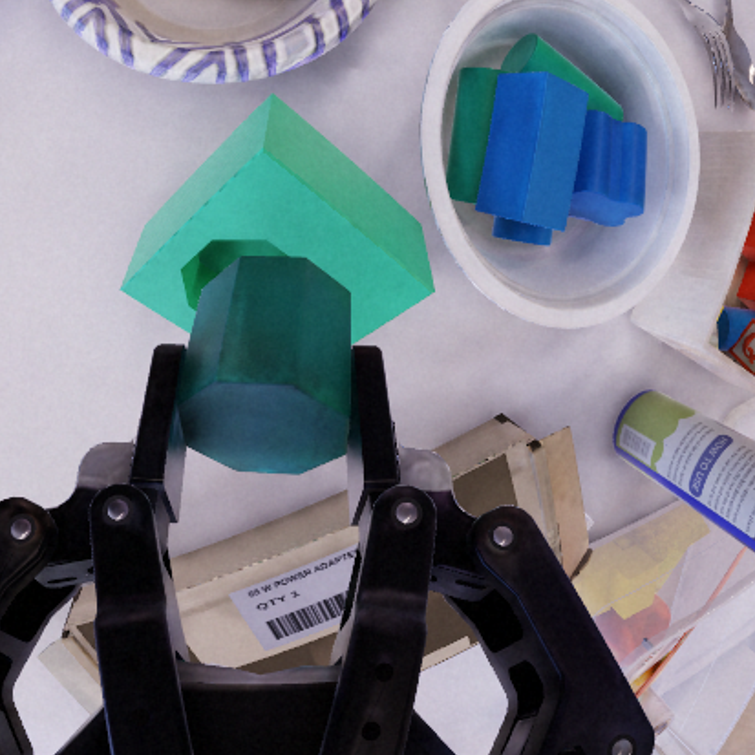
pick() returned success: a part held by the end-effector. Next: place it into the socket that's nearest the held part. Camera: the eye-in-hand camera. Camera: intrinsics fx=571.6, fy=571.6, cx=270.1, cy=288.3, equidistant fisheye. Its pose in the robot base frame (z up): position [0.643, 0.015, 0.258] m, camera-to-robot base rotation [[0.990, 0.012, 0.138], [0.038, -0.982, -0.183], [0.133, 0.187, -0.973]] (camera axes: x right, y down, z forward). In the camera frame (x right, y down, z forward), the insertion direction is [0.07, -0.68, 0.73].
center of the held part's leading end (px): (277, 310)
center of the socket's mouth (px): (244, 288)
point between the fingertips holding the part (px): (266, 362)
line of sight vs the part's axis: 46°
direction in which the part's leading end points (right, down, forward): [0.10, -0.69, 0.72]
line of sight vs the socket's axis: 44°
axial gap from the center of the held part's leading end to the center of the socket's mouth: 27.4 mm
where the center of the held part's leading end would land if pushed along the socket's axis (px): (283, 246)
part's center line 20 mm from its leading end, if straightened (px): (271, 368)
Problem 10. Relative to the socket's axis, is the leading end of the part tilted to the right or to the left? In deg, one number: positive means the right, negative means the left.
1
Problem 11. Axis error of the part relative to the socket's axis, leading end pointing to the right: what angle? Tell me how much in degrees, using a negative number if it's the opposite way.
1
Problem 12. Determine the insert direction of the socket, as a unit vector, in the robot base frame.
[0.16, 0.54, -0.83]
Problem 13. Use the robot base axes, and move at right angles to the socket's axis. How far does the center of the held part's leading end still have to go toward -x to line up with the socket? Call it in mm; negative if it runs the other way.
10.0
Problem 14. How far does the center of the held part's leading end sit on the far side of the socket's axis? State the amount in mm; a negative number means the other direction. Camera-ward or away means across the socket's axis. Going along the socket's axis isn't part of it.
-19.6
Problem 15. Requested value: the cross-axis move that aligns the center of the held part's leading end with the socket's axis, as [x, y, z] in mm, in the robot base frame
[-10.0, -15.5, -12.2]
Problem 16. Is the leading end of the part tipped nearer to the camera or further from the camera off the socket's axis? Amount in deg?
1° nearer
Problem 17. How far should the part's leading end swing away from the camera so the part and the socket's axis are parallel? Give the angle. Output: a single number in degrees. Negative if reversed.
1
